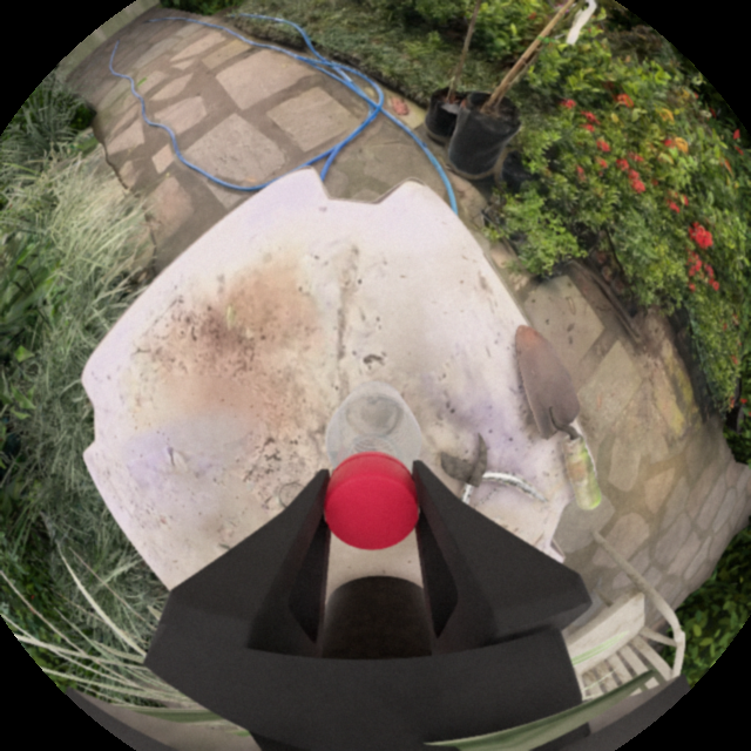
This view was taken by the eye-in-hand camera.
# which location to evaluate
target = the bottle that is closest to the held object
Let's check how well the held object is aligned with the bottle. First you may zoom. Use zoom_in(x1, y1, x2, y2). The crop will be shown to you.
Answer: zoom_in(280, 410, 430, 560)
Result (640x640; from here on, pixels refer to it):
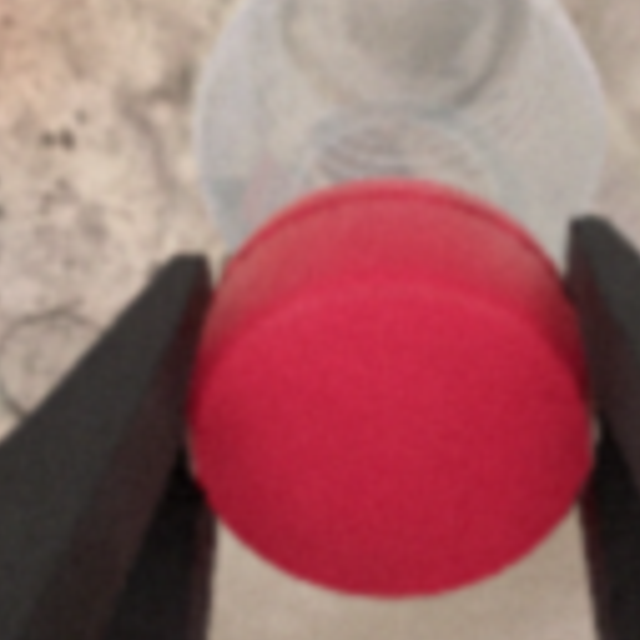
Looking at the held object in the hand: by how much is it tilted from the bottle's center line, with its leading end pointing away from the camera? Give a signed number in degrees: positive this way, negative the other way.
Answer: -4.8
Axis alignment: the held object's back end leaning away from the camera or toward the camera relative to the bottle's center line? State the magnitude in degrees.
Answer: 4.8 deg away
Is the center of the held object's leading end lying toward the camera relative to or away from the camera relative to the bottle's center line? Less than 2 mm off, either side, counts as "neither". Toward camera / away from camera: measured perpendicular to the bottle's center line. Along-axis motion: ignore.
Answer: toward
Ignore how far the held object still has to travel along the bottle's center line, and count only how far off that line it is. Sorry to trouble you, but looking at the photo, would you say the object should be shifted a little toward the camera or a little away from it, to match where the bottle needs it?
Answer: away
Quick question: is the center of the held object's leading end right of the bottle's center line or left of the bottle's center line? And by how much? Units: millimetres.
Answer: 0 mm
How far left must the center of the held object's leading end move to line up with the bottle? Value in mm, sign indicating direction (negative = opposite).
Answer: 0
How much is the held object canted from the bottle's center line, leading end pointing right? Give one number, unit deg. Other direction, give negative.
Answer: -0.8
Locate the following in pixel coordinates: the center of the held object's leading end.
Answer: (392, 342)
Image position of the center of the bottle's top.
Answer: (393, 274)
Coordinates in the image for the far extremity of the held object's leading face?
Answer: (386, 488)
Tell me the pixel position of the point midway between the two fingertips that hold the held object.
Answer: (388, 288)
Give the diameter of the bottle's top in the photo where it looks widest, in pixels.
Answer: 229
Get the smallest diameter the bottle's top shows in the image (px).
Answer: 206
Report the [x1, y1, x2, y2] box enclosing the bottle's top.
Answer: [280, 167, 507, 374]
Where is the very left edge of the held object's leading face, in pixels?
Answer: (208, 333)
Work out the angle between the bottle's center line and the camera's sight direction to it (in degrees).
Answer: 21.3
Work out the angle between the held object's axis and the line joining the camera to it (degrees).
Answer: 29.1
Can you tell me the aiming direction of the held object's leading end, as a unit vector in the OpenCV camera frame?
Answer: [-0.01, -0.13, 0.99]
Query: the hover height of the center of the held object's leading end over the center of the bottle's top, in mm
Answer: 30
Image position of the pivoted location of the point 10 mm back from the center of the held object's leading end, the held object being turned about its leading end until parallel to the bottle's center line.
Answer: (390, 392)
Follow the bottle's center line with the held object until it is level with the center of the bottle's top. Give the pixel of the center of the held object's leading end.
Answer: (396, 230)
